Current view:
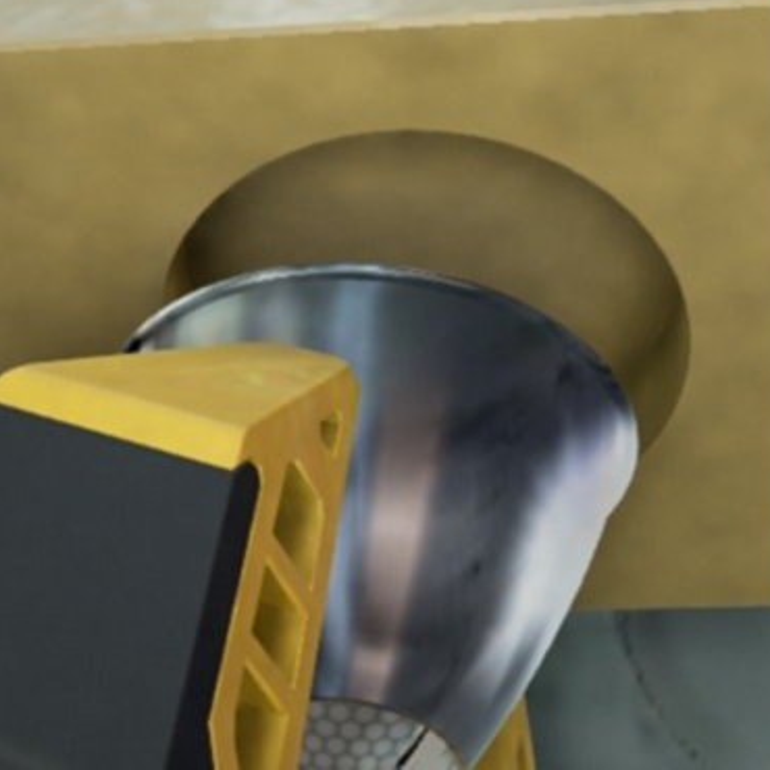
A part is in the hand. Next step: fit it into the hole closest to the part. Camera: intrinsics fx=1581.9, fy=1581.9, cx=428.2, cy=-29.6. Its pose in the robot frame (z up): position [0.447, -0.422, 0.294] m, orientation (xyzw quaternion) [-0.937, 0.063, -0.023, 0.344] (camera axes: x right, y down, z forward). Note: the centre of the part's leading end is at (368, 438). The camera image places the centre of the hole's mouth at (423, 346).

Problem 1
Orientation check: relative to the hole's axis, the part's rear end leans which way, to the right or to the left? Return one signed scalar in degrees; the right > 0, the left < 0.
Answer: 1
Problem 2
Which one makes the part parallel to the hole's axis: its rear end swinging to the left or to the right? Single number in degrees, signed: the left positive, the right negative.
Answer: 1
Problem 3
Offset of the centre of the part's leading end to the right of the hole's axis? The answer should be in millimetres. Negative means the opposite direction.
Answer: -6.3
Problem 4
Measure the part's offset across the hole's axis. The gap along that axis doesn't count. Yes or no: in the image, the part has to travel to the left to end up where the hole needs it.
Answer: No
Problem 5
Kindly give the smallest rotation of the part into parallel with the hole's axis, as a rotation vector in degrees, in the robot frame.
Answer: [-9, 2, 0]
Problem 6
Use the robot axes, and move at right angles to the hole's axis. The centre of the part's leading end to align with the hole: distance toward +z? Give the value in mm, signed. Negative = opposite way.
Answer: 8.6
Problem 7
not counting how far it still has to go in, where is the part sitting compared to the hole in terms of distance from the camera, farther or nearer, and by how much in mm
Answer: farther, 9.6 mm
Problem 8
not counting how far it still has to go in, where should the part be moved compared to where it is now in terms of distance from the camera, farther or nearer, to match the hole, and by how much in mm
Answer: nearer, 9.6 mm
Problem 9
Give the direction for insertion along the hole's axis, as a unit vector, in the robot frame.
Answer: [0.18, 0.92, -0.34]
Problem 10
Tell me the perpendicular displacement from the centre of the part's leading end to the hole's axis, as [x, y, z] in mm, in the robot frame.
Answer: [7.4, 1.7, 8.6]
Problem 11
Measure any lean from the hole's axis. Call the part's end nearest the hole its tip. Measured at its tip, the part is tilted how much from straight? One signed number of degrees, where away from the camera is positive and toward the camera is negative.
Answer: -9°
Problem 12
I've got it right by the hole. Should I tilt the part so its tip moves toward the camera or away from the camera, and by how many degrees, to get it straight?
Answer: Tip away from the camera, 9°
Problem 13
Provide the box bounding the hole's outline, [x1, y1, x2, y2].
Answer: [162, 129, 690, 530]
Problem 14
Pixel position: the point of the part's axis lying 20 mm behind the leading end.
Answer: (355, 567)
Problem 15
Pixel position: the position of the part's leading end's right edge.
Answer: (634, 464)
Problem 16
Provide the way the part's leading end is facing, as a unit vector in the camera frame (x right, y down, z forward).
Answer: [0.06, -0.62, 0.78]
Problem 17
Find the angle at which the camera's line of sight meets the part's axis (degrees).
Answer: 55
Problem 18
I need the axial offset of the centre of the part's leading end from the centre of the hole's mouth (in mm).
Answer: 9.3
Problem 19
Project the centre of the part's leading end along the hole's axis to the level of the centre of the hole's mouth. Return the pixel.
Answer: (374, 390)
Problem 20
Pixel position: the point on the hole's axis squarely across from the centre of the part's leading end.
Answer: (418, 393)
